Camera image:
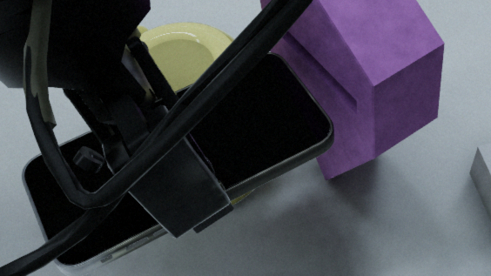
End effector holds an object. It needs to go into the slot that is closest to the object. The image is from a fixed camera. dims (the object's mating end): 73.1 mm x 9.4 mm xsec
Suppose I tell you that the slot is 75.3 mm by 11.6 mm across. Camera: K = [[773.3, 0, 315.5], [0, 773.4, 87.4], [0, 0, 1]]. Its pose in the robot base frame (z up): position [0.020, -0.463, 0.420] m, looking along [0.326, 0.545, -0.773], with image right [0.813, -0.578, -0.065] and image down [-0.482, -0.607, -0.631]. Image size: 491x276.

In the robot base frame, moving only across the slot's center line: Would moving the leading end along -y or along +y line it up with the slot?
+y

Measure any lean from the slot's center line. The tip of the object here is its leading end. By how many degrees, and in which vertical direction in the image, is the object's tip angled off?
5° down

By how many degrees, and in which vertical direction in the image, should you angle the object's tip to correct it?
5° up

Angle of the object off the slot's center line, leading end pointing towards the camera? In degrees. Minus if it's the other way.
3

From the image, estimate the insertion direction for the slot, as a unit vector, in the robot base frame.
[1.00, 0.00, 0.00]

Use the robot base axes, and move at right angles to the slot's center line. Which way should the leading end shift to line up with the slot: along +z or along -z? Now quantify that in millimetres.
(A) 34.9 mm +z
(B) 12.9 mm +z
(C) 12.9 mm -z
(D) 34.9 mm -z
B

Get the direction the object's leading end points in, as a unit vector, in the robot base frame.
[1.00, -0.10, -0.01]

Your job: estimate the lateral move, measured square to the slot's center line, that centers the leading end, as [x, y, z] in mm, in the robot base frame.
[0.0, 5.2, 12.9]

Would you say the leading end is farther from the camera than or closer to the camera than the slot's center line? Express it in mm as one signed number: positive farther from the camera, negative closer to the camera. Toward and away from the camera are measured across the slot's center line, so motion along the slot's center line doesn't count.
7.4

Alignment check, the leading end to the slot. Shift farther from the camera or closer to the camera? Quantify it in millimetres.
closer, 7.4 mm
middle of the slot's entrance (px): (313, 63)
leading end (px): (307, 92)
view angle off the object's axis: 75°
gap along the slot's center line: 8.4 mm
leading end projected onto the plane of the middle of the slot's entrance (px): (320, 85)
